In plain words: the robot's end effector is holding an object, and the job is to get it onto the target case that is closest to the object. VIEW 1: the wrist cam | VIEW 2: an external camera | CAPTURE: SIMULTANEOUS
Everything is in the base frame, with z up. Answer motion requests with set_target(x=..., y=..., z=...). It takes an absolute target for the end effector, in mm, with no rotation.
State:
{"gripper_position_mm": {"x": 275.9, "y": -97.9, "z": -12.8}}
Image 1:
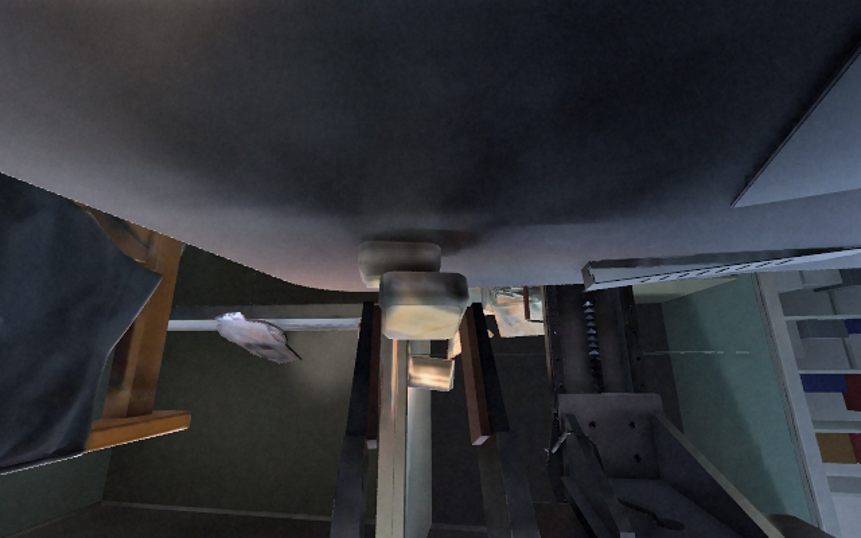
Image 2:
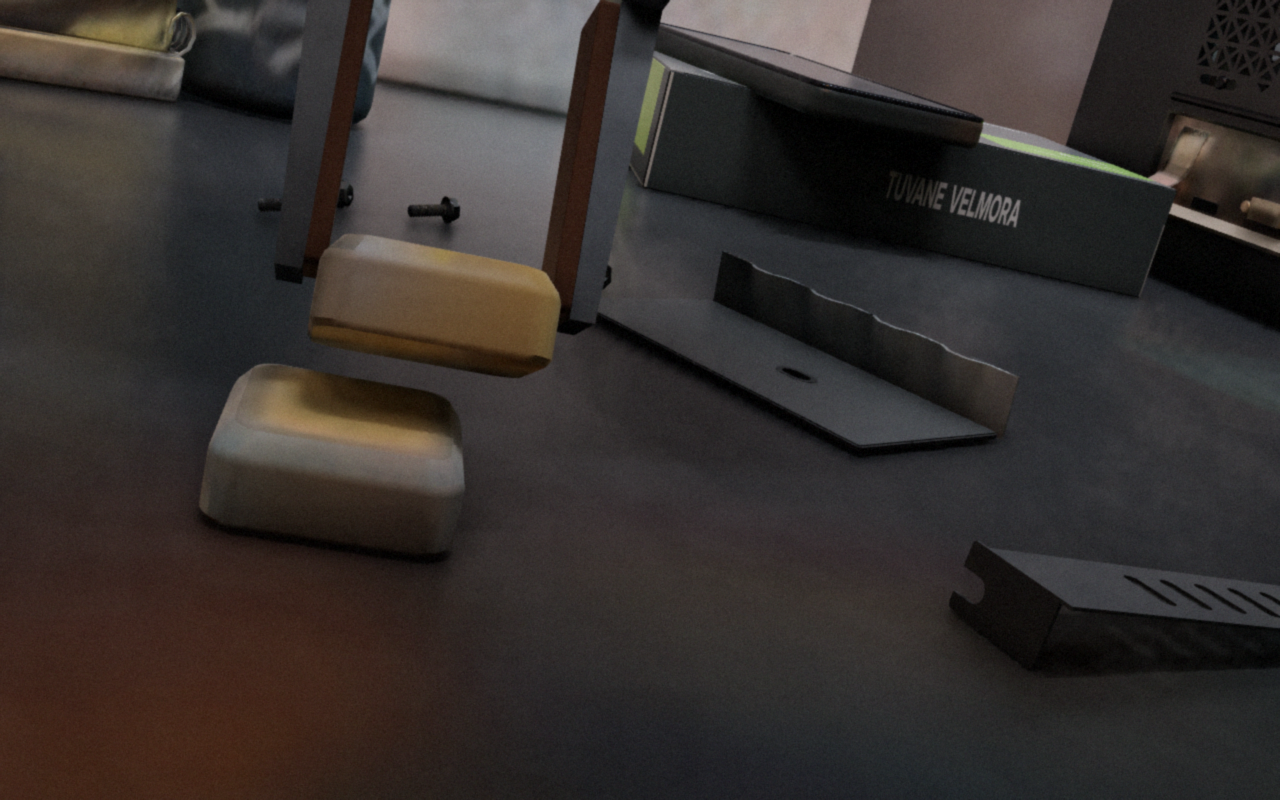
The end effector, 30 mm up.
set_target(x=275.9, y=-97.9, z=17.2)
